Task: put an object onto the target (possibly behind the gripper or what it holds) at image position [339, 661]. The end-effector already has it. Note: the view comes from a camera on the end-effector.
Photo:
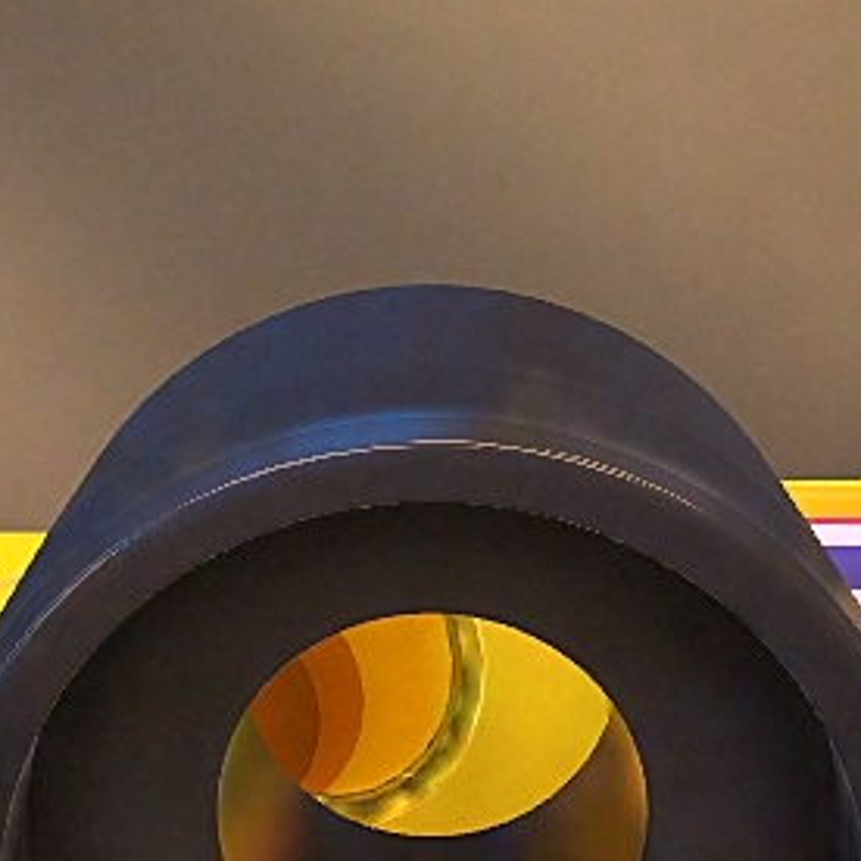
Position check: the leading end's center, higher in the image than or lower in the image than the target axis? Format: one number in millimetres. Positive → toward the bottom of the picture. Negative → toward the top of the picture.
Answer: 2.1
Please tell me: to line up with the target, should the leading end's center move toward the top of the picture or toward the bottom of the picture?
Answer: Up
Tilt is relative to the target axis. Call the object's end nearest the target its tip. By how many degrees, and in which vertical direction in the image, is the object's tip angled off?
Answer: 36° up
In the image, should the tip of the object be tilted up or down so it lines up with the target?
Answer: down
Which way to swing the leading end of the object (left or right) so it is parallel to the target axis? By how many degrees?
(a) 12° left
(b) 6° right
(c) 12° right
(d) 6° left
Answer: a
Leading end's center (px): (430,657)
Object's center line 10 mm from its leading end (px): (431,757)
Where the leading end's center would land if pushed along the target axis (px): (348,695)
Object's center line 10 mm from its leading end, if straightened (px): (480,634)
